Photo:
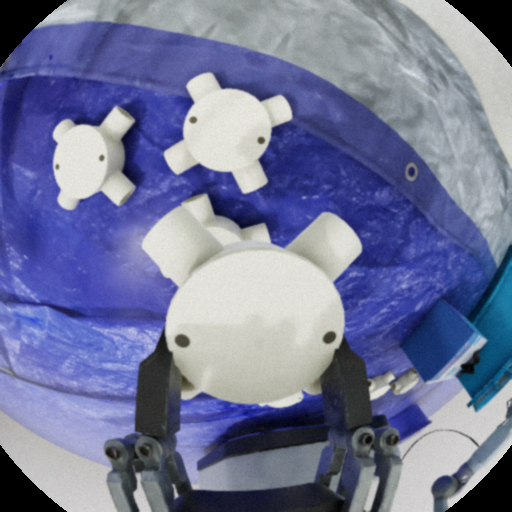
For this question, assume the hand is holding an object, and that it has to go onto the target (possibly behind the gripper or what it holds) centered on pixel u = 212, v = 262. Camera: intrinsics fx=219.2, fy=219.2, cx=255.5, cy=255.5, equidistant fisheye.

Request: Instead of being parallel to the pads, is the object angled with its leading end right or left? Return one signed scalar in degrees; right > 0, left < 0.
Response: 0
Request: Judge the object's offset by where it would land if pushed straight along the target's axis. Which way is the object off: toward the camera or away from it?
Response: Toward the camera, 21 mm.
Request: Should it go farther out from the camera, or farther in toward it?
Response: Farther out from the camera, 21 mm.
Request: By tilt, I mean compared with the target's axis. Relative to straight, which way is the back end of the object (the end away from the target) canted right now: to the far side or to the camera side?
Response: Camera side
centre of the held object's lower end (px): (250, 304)
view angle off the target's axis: 28°
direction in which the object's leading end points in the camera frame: [-0.10, -0.16, 0.98]
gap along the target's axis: 85 mm
